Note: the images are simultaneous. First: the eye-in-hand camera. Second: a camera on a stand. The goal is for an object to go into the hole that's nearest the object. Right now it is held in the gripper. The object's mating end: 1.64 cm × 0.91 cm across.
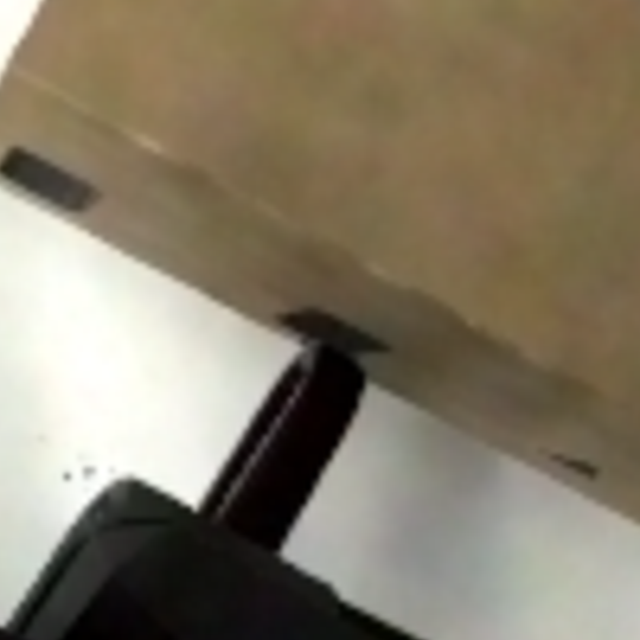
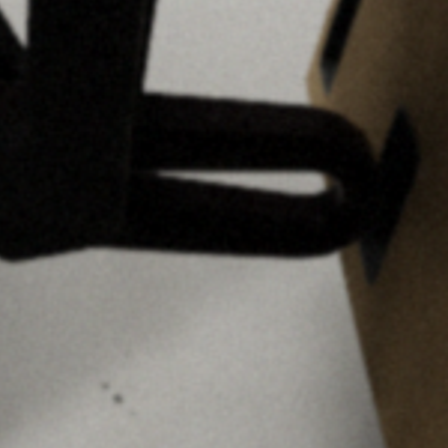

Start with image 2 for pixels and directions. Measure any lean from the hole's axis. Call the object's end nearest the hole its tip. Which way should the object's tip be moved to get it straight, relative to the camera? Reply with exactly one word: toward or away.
away
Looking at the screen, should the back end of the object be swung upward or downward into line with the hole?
upward
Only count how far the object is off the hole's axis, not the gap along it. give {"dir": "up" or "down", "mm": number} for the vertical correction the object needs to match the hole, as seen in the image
{"dir": "down", "mm": 0.8}
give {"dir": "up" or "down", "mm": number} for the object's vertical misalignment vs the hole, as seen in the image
{"dir": "up", "mm": 0.8}
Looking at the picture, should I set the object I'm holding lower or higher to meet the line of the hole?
lower
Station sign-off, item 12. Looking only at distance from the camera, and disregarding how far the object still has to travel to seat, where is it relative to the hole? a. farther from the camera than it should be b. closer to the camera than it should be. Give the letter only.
b
